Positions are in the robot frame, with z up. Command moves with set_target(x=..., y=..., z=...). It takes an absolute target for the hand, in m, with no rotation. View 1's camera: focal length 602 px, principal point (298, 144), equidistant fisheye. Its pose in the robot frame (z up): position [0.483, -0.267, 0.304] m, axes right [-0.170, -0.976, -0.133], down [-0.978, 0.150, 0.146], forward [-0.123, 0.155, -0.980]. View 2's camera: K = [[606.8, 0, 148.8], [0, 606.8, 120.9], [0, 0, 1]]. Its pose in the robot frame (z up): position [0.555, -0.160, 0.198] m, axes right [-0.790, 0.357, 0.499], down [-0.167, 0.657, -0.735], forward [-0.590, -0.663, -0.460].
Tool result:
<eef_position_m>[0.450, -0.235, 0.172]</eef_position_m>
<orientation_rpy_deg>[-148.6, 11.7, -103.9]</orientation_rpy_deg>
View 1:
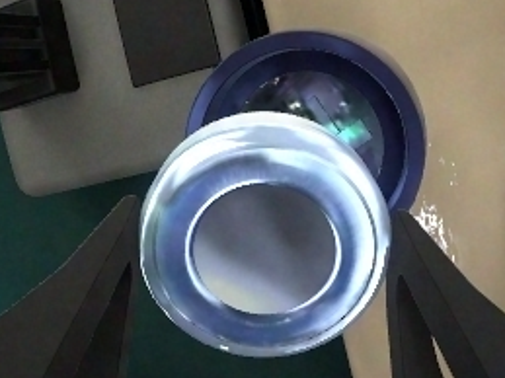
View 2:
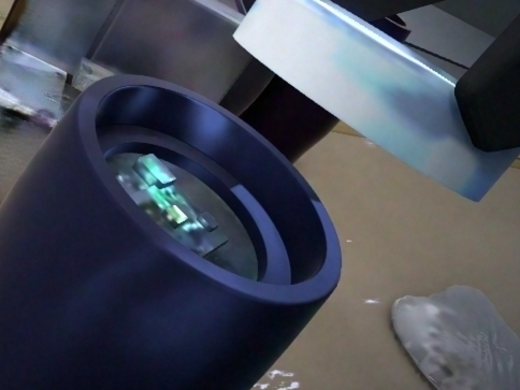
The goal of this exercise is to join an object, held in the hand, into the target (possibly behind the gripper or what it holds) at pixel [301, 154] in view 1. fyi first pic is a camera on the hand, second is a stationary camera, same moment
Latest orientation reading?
[-148.6, 11.7, -103.9]
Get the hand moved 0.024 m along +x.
set_target(x=0.474, y=-0.235, z=0.172)
